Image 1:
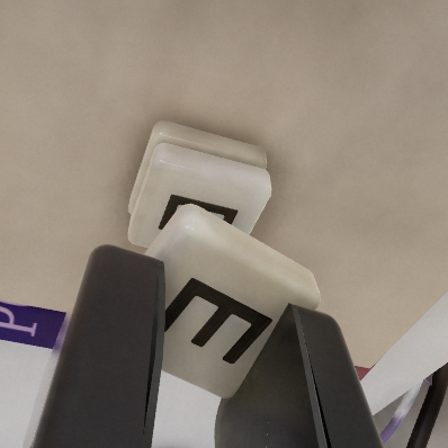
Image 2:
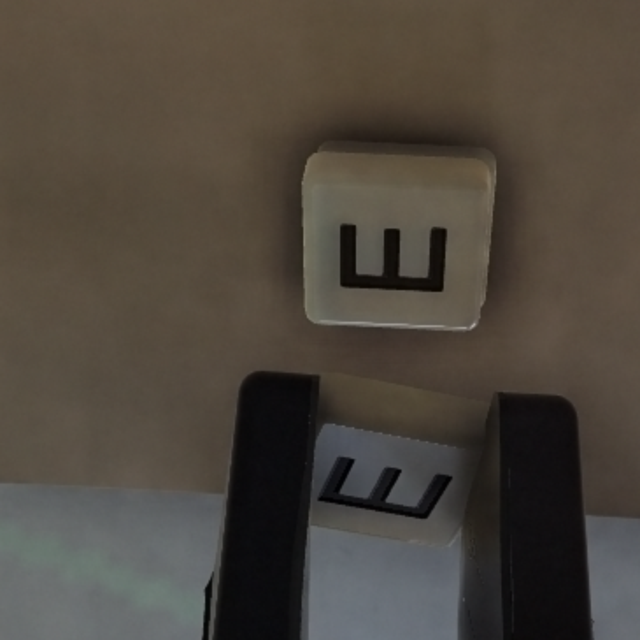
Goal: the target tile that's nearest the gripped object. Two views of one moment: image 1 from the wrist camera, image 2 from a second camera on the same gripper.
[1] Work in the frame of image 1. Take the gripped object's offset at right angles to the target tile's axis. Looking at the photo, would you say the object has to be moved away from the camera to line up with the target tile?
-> Yes
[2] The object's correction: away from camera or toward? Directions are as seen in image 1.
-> Away from the camera.
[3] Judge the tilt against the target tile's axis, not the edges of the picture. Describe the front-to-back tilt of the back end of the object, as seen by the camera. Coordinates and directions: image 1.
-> Leaning toward the camera
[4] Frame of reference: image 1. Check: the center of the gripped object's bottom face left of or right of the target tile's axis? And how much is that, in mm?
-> right, 2 mm
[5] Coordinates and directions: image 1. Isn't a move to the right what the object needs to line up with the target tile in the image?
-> No
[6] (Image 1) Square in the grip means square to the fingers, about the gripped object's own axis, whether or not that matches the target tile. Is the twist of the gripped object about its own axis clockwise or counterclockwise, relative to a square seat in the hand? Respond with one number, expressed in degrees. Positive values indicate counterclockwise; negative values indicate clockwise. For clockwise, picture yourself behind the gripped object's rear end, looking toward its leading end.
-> -11.9
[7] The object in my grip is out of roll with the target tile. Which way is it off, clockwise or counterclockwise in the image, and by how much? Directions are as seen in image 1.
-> Clockwise, by 16.1°.
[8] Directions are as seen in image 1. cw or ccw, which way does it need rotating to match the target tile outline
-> ccw
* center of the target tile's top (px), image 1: [197, 219]
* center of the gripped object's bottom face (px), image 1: [208, 293]
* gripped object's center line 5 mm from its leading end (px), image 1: [209, 322]
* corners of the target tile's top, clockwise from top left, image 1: [154, 159], [276, 190], [232, 269], [124, 245]
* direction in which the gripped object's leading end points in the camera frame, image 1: [-0.06, -0.43, 0.90]
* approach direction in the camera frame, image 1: [-0.02, -0.63, 0.77]
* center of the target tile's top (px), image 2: [393, 258]
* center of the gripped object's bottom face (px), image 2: [389, 444]
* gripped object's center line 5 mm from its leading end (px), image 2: [388, 488]
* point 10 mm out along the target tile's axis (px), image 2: [388, 313]
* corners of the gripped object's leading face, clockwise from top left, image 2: [317, 366], [518, 406], [450, 511], [269, 479]
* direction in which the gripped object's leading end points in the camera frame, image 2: [0.03, -0.79, 0.61]
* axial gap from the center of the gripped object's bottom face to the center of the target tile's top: 21 mm
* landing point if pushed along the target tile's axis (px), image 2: [399, 318]
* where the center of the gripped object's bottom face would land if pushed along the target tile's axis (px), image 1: [207, 183]
